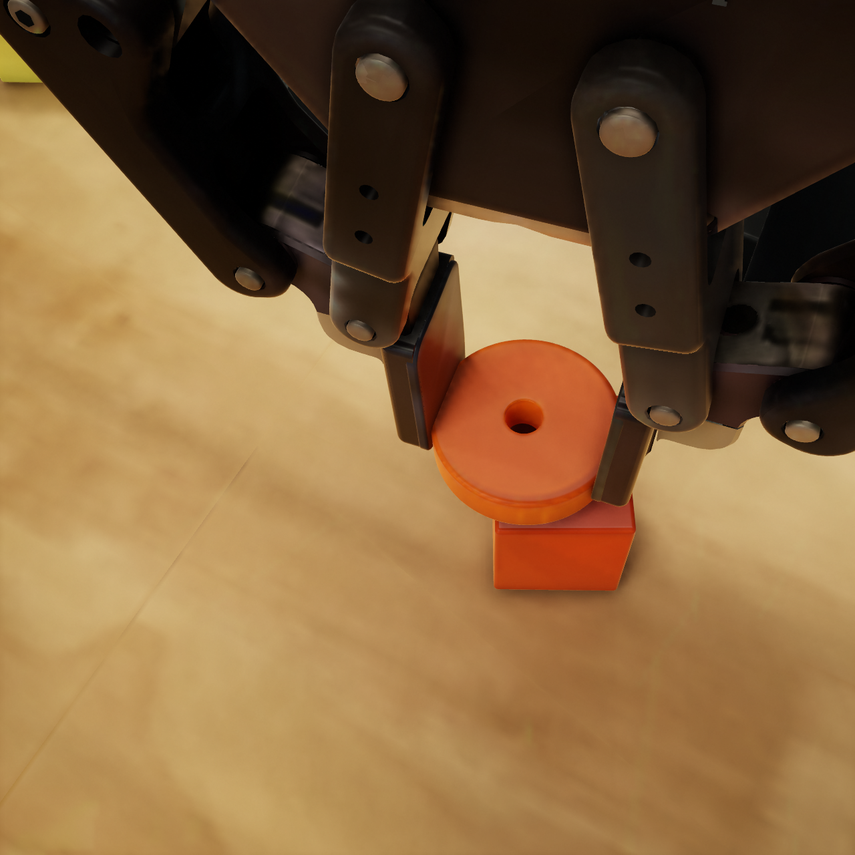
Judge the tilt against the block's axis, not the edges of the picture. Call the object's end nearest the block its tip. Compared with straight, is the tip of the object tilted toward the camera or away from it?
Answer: The tip is tilted 3° away from the camera.
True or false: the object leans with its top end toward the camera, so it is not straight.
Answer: True
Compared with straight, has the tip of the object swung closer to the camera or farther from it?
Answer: farther
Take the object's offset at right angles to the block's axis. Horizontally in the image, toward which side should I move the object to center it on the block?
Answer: The right.
